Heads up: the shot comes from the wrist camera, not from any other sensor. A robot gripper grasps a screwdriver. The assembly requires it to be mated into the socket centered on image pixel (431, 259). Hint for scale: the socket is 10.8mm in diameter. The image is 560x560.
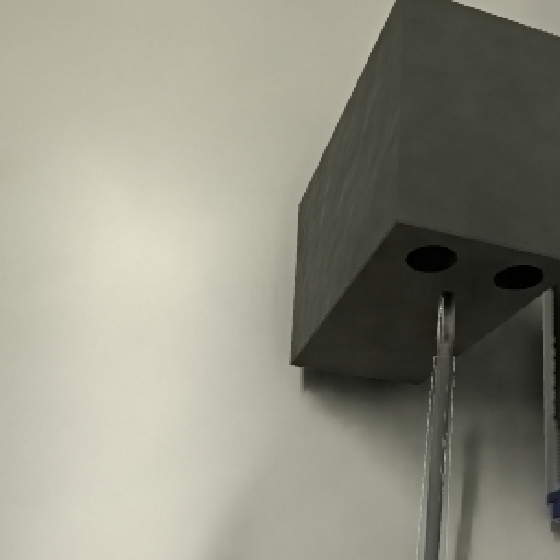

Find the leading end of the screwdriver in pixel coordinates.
(448, 292)
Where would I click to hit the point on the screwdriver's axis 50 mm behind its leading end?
(434, 516)
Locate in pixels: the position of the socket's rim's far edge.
(431, 272)
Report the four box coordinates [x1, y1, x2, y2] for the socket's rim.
[405, 245, 457, 272]
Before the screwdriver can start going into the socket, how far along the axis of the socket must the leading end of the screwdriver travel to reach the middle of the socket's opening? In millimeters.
4.1 mm
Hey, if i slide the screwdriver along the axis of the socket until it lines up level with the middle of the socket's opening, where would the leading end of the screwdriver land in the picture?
(448, 274)
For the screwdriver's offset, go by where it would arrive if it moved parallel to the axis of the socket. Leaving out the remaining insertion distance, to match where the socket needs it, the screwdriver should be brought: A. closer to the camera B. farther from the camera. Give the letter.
A
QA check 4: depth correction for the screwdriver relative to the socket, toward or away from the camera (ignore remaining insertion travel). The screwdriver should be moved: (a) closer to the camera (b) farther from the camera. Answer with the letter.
a
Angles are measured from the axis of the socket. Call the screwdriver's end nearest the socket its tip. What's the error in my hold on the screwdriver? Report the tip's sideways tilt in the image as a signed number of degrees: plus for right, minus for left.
3°
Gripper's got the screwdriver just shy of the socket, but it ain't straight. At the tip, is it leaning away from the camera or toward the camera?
Toward
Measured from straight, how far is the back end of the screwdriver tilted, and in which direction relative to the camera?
20°, away from the camera
